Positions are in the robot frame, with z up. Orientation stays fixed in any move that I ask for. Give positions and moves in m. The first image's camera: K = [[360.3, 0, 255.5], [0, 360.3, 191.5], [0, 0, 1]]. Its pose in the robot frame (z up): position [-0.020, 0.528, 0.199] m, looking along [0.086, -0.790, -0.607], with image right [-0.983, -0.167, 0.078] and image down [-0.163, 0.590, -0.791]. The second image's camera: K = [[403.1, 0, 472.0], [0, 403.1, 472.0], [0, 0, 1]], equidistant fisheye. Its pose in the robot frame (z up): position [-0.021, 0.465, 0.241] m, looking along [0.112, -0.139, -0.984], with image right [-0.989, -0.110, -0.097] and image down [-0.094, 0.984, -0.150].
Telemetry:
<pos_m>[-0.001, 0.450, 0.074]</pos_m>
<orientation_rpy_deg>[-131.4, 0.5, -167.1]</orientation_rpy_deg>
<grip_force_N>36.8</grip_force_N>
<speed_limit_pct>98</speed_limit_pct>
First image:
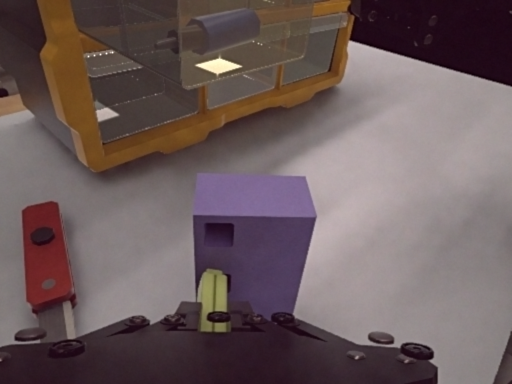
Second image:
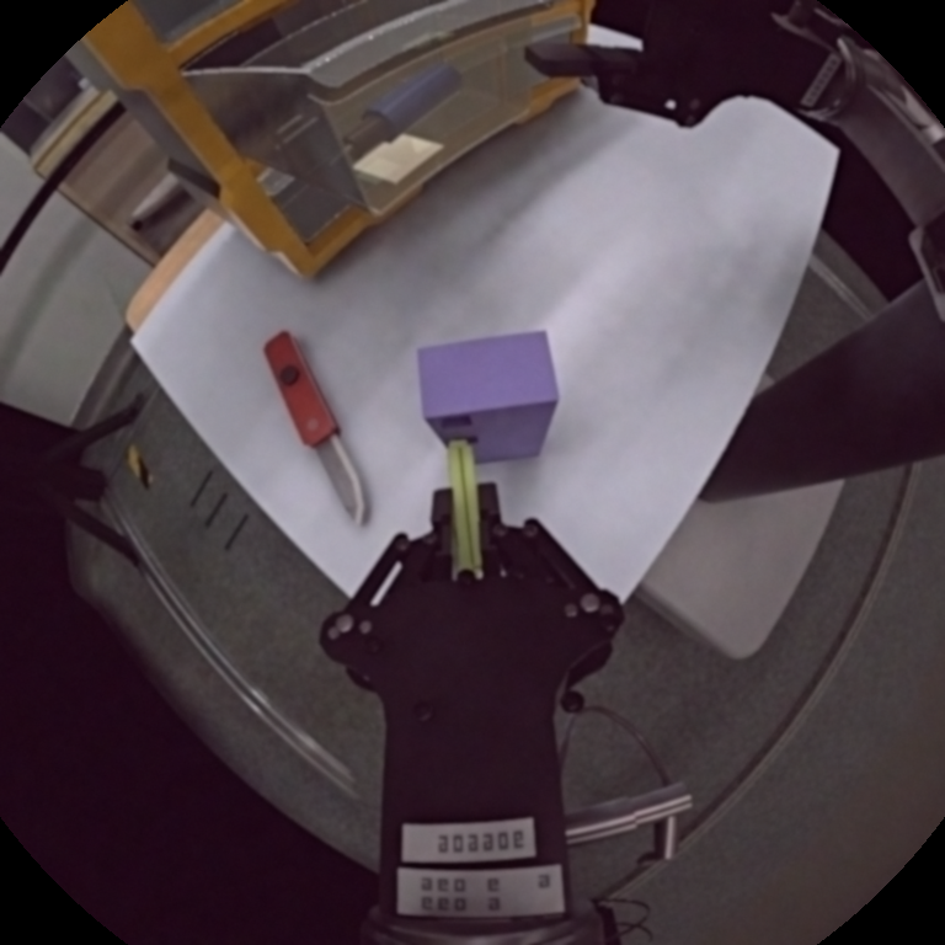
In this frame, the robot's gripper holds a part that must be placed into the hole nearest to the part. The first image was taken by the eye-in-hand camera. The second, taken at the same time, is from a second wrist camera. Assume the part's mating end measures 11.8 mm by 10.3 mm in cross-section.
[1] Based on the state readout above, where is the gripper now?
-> [-0.001, 0.450, 0.074]
